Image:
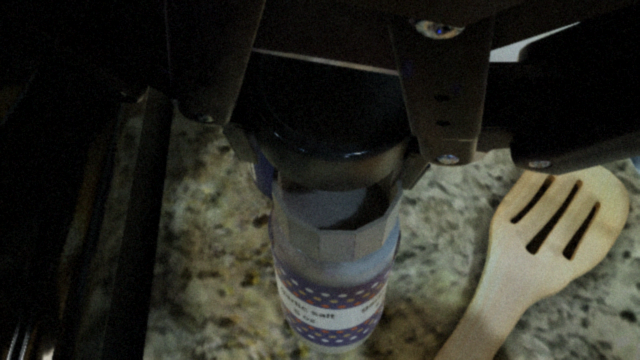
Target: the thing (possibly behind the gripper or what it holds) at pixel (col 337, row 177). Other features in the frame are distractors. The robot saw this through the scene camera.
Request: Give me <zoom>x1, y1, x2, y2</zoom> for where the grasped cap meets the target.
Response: <zoom>230, 0, 520, 290</zoom>
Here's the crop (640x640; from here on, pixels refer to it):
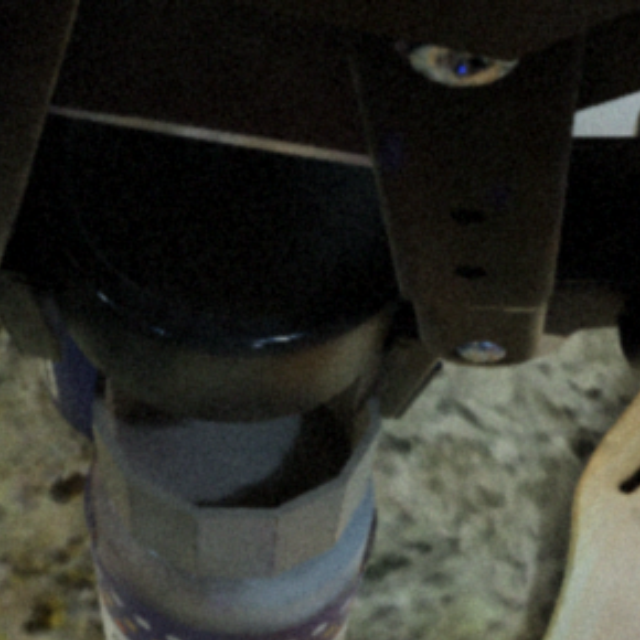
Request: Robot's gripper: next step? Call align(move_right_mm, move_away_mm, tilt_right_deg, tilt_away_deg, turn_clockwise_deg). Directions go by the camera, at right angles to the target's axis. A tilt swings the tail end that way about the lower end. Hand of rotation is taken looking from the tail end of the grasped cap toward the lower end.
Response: align(1.8, -9.9, -2, 11, 0)
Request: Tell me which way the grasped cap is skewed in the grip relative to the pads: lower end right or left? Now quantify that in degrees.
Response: 0°
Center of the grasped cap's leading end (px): (226, 268)
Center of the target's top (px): (237, 392)
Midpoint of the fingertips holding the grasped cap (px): (219, 326)
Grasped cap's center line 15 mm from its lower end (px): (233, 200)
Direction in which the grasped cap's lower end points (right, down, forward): [-0.03, 0.41, 0.91]
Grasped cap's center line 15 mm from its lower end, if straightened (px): (228, 180)
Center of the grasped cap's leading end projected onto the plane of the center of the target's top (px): (225, 335)
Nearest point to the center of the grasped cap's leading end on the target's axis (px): (239, 327)
